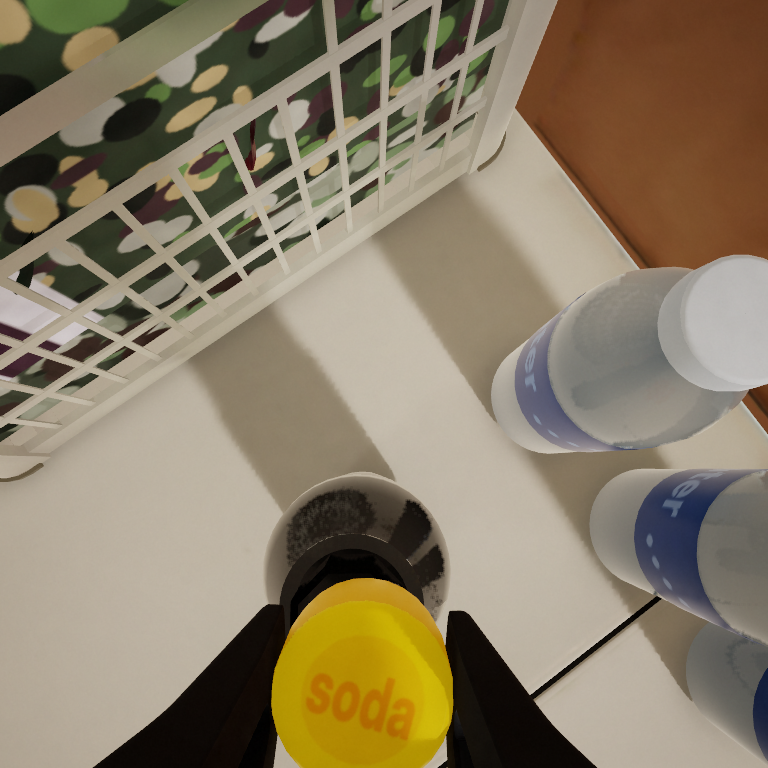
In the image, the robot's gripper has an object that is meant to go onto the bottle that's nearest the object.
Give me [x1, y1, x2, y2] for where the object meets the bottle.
[210, 408, 570, 768]
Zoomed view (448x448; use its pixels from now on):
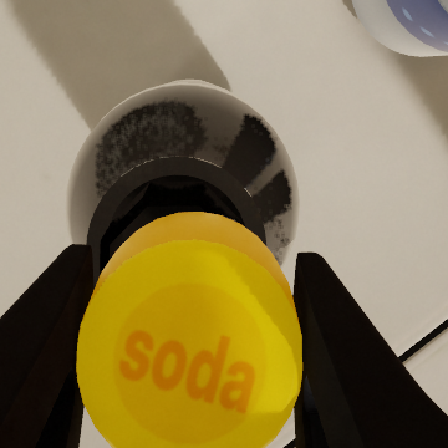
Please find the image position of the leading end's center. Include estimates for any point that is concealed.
(193, 310)
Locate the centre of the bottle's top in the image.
(173, 271)
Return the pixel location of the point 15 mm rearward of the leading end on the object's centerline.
(190, 349)
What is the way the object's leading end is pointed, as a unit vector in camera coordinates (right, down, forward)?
[-0.01, 0.11, 0.99]
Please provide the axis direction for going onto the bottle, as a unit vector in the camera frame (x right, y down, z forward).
[-0.02, 0.13, 0.99]
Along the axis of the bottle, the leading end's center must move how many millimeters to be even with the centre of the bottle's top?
Unclear when looking along the axis: probably 0 to 11 mm. A side view would settle it.
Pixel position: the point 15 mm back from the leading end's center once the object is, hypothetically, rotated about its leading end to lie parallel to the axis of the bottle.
(192, 347)
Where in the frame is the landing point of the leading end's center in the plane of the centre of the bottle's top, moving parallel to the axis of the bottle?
(193, 305)
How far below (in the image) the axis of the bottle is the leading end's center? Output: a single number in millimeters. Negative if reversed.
5
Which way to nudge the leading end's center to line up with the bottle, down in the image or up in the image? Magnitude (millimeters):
up, 5 mm
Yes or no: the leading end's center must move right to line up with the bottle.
no
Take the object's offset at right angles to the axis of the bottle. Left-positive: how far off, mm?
-3 mm
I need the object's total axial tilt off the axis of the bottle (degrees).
1°
